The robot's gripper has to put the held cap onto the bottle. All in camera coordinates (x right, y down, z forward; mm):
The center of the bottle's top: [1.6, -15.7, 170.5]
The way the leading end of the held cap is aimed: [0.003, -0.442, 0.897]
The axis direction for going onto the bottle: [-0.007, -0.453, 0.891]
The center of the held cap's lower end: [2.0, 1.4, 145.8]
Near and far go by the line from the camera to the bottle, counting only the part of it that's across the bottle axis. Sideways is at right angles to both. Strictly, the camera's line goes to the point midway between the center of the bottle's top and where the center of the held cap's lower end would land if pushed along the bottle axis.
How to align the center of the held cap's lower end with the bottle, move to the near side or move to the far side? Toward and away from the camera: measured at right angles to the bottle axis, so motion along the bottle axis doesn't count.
Near side
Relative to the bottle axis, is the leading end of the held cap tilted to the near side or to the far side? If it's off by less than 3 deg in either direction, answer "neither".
neither
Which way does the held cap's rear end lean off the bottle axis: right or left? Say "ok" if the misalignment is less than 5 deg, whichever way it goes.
ok
